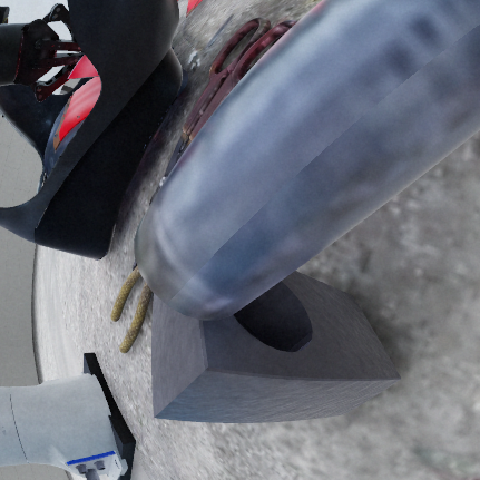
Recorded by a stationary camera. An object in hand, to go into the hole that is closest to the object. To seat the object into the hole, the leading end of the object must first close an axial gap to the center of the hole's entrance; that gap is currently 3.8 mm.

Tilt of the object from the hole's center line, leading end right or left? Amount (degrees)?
7° left
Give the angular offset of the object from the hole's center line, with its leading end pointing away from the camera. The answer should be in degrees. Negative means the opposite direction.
+10
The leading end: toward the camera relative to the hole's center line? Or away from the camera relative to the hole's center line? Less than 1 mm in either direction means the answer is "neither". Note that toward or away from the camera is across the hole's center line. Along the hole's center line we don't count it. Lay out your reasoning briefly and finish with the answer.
Leading end at (196,258), hole at (269,304)
Gap along the axis ≈ 3.8 mm
Pushed straight in, it lands at (188,269)
Its miss has a component of 27.3 px toward the camera
Scale that way ≈ 2.24 px/mm
Offset = 27.3 / 2.24 = 12.2 mm
Answer: toward
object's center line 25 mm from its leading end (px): (268,183)
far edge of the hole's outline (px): (281,281)
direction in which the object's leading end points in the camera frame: [-0.69, 0.56, 0.45]
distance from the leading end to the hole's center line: 24.1 mm
